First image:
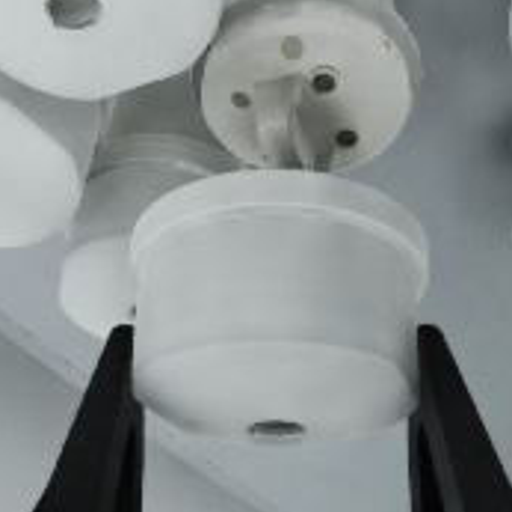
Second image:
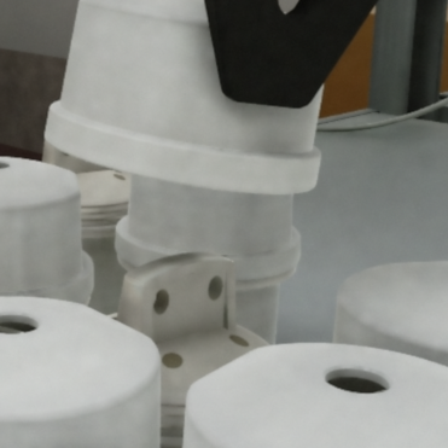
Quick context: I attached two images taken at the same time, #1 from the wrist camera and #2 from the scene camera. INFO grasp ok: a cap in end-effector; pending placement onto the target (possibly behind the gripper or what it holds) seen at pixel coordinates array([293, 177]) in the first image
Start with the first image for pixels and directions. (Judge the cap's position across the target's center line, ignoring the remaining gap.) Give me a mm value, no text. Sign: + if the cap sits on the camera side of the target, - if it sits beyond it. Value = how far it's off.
2.2

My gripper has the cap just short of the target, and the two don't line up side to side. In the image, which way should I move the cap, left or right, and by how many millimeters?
Right, 2.1 mm

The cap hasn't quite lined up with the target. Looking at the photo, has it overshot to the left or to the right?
It has overshot to the left.

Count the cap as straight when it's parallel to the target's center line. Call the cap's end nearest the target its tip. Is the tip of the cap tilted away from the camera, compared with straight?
No
